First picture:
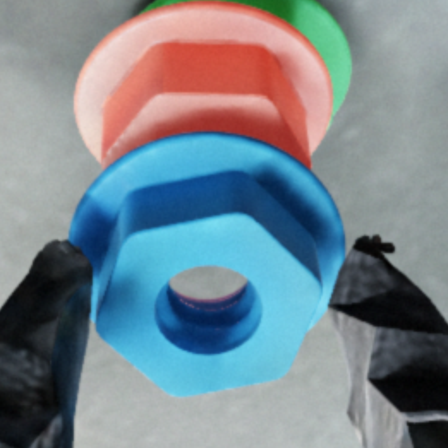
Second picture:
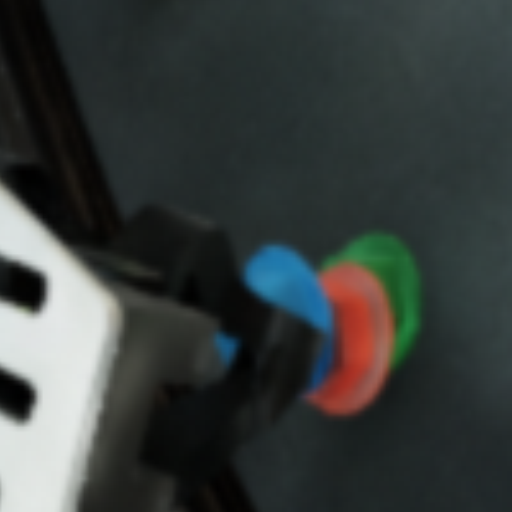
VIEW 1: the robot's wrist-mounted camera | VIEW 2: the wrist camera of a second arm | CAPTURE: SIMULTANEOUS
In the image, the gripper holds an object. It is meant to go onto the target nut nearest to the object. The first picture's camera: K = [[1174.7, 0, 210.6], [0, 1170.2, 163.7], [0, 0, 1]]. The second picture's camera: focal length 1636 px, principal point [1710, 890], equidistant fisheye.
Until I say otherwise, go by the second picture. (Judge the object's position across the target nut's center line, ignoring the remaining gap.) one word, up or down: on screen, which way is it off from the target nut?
up
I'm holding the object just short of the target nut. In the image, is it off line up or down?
up
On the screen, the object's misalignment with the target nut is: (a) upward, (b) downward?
(a) upward
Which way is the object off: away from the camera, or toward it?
toward
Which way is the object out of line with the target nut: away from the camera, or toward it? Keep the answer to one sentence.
It is out of line toward the camera.
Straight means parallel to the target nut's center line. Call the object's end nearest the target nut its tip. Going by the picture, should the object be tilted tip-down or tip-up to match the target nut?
tip-down
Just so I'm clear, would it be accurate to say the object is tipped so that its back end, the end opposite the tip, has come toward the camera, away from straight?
No
